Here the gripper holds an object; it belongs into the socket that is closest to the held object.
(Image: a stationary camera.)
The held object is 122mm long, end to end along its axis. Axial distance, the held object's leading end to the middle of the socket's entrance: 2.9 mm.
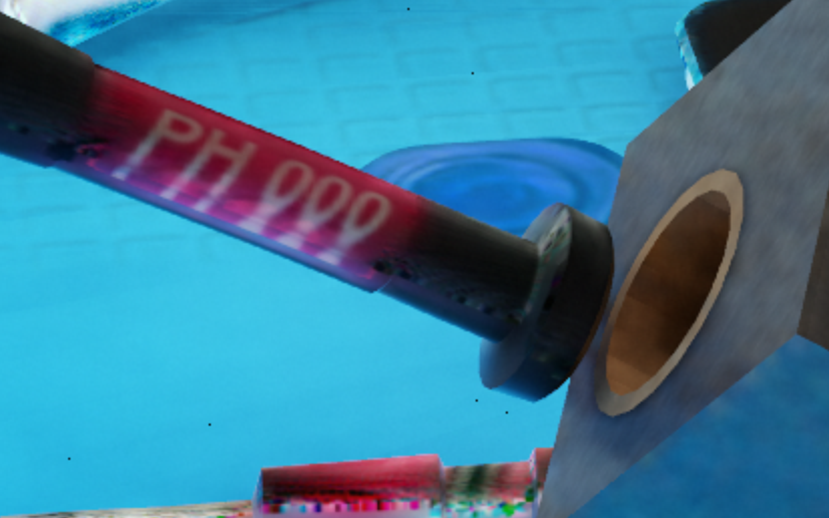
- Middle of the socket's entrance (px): (667, 292)
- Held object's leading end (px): (575, 316)
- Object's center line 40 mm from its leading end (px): (89, 115)
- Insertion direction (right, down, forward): [0.84, 0.44, 0.32]
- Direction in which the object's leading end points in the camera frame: [0.88, 0.36, 0.30]
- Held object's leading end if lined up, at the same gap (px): (633, 274)
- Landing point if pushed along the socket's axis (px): (609, 334)

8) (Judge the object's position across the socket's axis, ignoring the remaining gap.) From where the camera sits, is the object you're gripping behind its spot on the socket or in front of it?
Behind

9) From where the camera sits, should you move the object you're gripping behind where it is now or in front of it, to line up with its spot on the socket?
In front

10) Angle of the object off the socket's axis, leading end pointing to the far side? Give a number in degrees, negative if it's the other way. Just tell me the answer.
0

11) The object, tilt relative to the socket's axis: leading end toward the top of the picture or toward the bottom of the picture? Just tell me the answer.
Up

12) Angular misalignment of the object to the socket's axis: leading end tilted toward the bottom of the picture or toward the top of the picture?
Up

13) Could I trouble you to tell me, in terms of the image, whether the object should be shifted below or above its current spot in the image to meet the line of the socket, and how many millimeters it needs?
Above, 4.7 mm

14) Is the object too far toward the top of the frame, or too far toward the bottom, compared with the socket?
Too far toward the bottom
